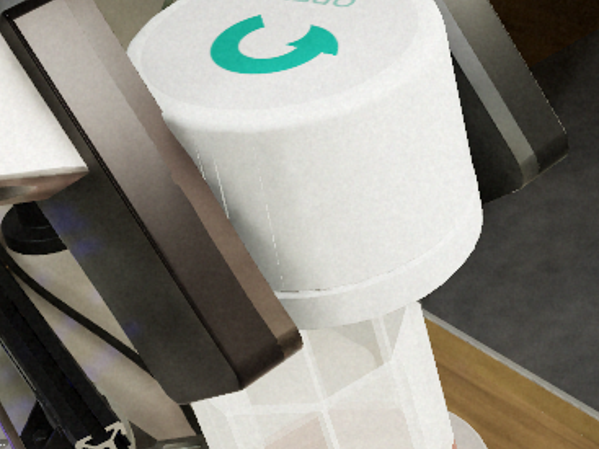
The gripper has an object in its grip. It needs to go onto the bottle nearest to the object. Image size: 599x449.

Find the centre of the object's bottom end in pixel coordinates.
(331, 234)
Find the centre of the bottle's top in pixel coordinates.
(299, 337)
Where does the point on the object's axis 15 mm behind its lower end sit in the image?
(299, 109)
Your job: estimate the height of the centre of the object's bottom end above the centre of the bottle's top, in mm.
9.6
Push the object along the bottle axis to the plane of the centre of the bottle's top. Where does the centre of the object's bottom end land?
(352, 307)
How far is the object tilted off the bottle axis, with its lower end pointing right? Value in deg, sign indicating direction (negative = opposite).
-1
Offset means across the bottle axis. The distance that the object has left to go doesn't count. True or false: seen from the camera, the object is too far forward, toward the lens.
False
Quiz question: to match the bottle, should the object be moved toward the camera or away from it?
Toward it
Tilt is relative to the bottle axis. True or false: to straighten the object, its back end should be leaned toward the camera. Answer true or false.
false
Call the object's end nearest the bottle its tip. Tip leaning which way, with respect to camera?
Away from the camera.
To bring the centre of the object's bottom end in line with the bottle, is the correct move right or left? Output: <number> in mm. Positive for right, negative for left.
-6.3
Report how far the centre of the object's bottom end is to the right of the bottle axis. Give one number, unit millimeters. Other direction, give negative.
6.3
